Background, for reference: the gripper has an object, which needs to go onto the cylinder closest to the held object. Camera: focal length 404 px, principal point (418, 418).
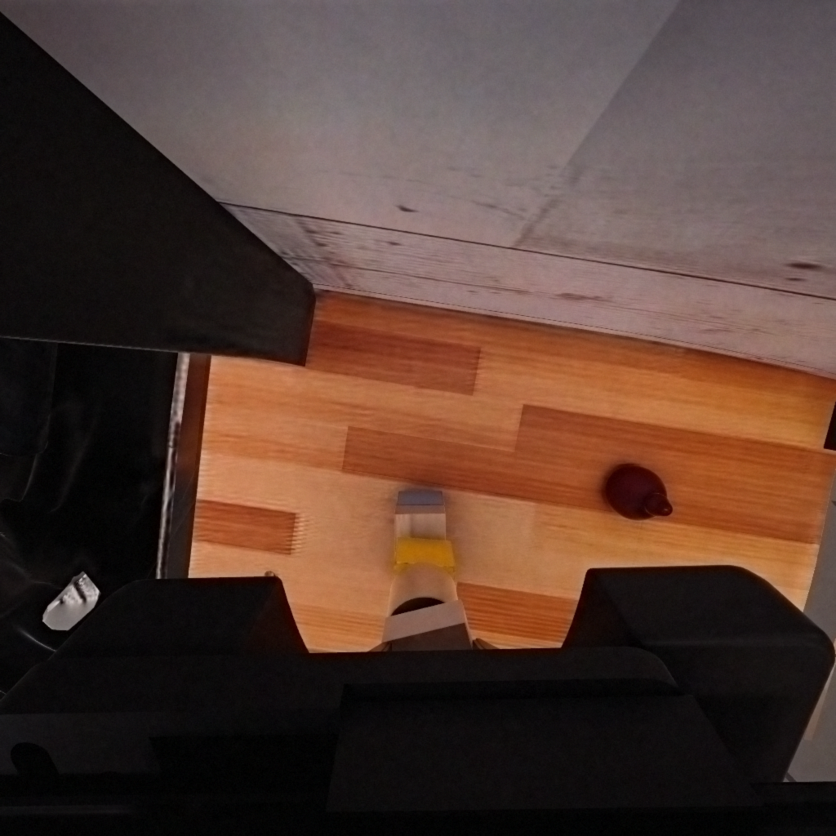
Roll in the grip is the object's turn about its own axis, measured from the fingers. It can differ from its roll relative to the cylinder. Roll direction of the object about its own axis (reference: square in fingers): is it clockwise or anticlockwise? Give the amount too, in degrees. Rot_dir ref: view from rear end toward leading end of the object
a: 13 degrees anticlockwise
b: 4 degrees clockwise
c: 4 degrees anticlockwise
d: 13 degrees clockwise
a
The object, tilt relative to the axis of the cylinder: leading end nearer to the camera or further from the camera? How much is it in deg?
0 degrees
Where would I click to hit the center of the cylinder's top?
(424, 633)
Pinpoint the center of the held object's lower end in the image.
(432, 642)
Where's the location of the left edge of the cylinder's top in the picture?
(384, 634)
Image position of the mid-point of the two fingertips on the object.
(430, 650)
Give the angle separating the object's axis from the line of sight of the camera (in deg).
35 degrees
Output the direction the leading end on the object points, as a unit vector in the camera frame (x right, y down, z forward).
[0.01, -0.11, 0.99]
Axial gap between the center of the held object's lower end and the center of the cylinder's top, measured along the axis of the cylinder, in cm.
0.5 cm
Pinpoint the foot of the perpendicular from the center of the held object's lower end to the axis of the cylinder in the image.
(424, 641)
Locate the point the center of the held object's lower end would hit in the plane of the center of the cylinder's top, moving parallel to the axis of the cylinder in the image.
(432, 634)
